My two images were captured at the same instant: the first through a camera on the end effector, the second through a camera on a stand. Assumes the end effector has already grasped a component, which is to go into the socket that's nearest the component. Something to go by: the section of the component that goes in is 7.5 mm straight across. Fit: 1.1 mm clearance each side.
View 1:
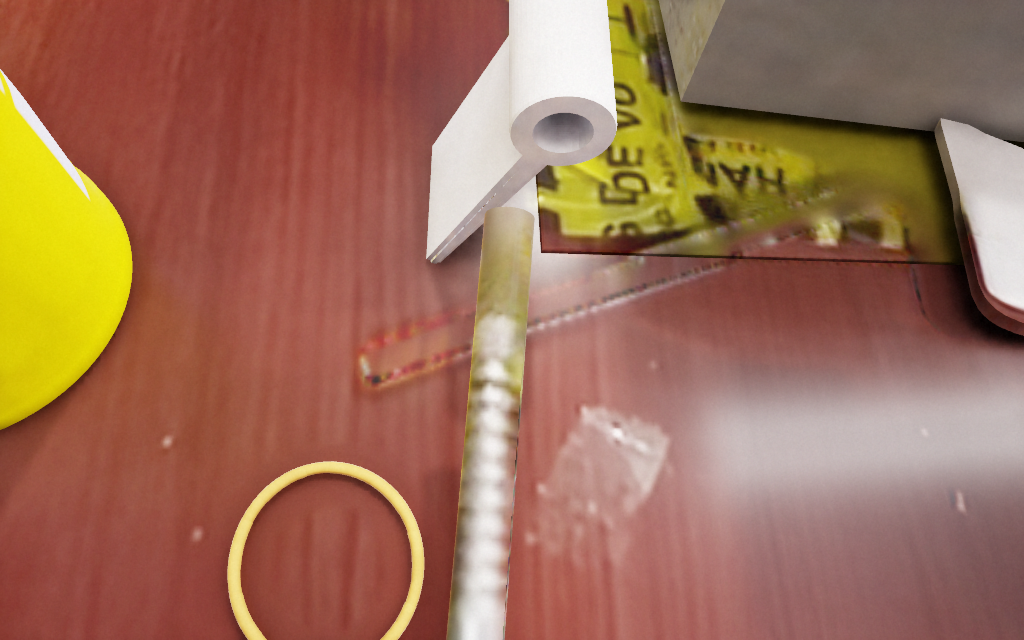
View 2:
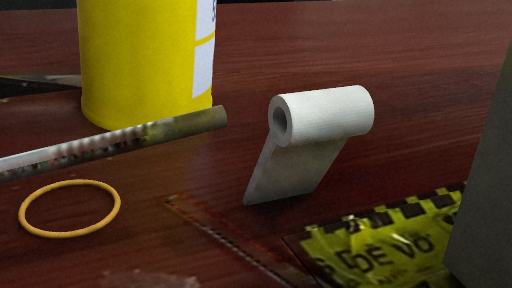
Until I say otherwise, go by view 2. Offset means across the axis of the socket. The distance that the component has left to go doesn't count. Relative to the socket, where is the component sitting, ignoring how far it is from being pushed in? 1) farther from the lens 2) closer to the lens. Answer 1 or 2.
1

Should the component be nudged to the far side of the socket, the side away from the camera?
No

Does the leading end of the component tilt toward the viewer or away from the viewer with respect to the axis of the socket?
Toward

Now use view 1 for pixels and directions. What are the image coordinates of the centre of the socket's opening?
(563, 133)

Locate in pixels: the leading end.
(509, 217)

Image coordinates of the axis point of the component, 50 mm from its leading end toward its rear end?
(482, 580)

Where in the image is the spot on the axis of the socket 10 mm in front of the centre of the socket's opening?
(565, 186)

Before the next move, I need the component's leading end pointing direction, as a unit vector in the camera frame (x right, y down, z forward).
[0.07, -0.97, 0.25]

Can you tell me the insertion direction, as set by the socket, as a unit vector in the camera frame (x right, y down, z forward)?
[0.00, -0.92, 0.39]

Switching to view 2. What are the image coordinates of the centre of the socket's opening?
(279, 121)

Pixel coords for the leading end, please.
(223, 116)

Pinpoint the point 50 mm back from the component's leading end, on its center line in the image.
(64, 156)

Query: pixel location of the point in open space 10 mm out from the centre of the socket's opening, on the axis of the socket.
(251, 125)

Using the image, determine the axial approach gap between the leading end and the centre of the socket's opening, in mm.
16 mm

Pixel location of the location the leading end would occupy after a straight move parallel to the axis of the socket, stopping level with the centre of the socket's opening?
(267, 110)

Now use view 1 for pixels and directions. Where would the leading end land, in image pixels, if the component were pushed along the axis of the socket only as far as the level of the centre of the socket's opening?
(509, 130)

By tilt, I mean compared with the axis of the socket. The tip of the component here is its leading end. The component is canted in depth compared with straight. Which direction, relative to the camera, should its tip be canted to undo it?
Away from the camera

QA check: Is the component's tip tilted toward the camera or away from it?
The tip is tilted 9° toward the camera.

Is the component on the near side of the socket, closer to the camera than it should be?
Yes

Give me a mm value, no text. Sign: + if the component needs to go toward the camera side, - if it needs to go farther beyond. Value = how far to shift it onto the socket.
-1
